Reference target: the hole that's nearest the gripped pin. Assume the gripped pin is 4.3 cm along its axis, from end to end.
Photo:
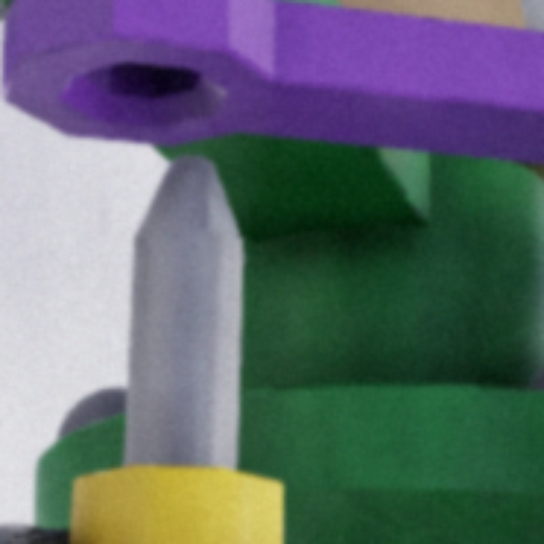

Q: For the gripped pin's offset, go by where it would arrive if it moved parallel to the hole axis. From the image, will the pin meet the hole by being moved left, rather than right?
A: Yes
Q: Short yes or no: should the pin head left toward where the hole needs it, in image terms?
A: Yes
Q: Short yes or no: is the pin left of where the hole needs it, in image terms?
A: No
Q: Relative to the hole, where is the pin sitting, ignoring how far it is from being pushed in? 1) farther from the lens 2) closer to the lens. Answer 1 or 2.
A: 2
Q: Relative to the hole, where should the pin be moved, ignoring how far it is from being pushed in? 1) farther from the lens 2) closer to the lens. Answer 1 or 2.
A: 1
